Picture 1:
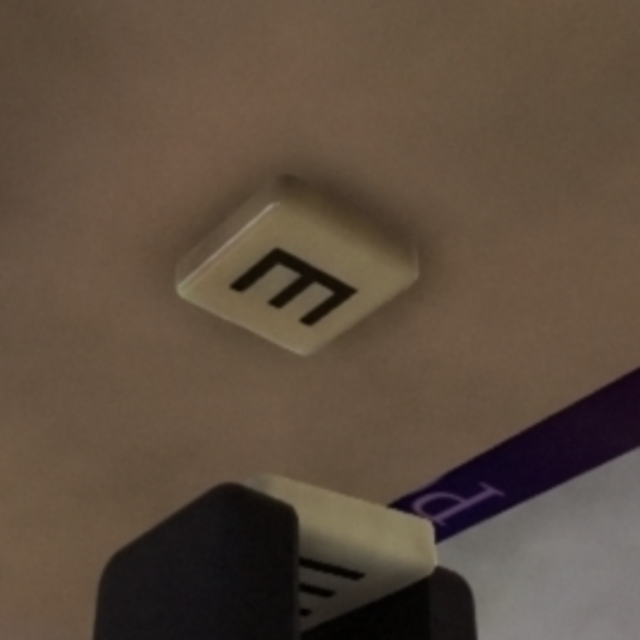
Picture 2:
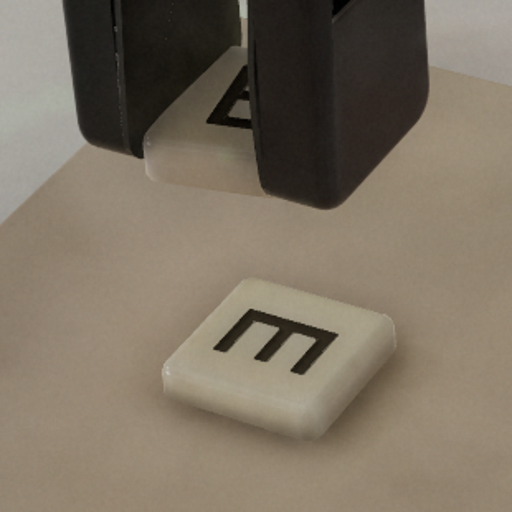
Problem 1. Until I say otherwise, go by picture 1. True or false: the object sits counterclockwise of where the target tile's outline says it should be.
True.
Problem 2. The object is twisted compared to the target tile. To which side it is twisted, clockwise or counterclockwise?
Counterclockwise
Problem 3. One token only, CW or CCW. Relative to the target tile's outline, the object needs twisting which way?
CW
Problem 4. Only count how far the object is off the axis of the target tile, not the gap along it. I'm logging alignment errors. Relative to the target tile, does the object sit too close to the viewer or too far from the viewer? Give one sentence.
It sits too far from the viewer.
